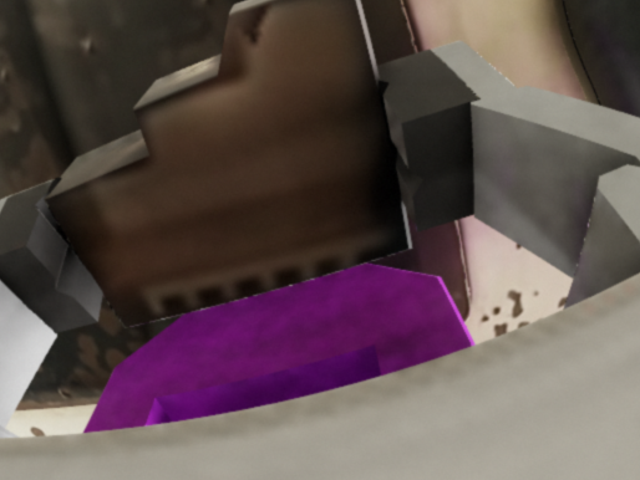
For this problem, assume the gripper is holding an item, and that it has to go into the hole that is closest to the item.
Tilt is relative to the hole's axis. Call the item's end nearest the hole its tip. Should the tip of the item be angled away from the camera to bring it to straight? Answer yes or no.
no
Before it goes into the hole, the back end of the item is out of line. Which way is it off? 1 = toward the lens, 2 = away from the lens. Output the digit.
1
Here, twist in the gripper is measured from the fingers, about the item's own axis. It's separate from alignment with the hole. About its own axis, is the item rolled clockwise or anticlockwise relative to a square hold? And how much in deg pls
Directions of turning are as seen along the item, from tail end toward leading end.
0.4° anticlockwise
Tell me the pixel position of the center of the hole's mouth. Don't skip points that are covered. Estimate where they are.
(254, 405)
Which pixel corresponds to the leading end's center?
(260, 266)
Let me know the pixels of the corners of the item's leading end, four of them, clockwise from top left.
(141, 274), (387, 201), (414, 251), (123, 331)
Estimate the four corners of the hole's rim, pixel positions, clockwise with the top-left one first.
(155, 397), (374, 344), (387, 405), (135, 453)
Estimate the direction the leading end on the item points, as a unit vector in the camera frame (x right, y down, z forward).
[0.32, 0.84, 0.43]
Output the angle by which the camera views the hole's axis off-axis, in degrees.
49.7
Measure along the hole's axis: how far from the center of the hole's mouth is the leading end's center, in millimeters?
27.1 mm
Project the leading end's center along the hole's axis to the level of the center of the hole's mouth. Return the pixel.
(311, 379)
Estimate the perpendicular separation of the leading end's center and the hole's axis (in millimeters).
12.3
